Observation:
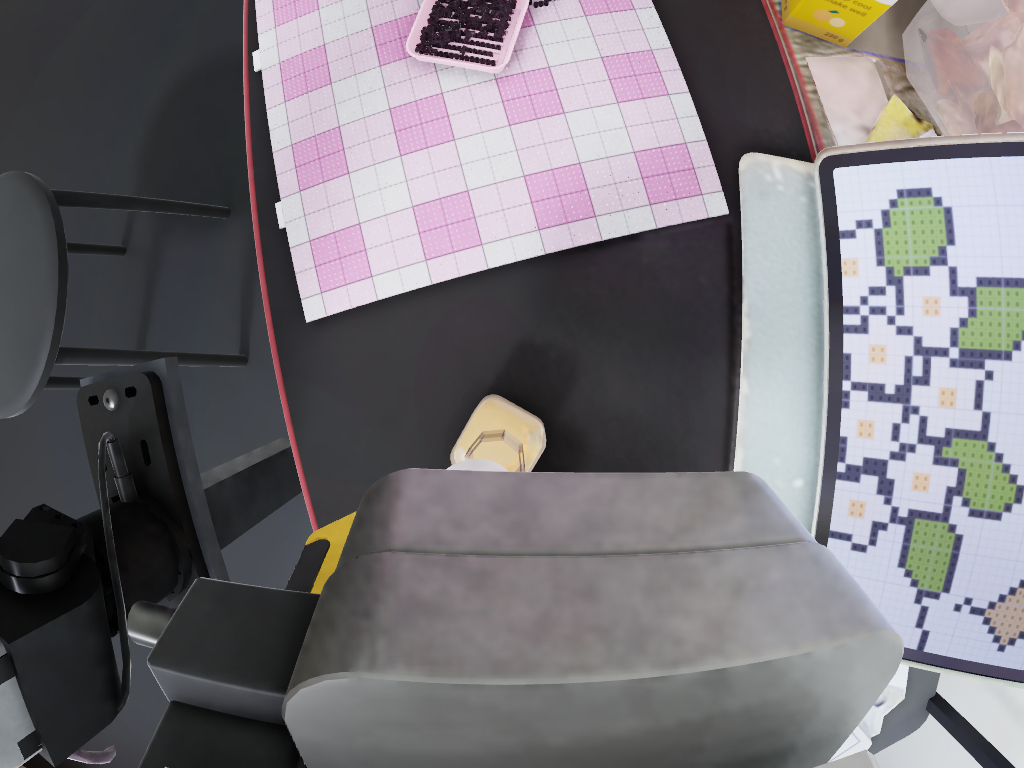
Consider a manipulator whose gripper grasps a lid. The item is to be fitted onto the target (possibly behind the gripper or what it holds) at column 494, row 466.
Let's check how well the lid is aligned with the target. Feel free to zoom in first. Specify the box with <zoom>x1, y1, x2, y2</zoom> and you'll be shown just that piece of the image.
<zoom>390, 390, 580, 580</zoom>
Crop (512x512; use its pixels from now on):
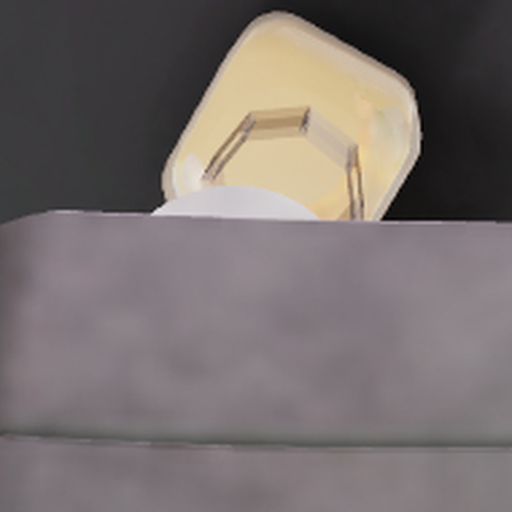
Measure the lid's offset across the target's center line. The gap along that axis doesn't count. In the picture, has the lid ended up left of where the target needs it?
Yes
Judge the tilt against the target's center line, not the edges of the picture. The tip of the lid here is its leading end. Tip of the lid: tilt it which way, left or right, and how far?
8° to the right
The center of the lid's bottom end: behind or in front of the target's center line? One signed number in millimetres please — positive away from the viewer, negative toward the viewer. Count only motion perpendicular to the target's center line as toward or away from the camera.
3
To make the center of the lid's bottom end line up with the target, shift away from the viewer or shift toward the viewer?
Toward
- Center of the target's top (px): (281, 205)
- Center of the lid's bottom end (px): (231, 307)
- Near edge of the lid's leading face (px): (265, 188)
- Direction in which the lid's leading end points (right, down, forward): [-0.12, -0.06, 0.99]
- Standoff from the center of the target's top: 36 mm
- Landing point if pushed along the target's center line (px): (259, 221)
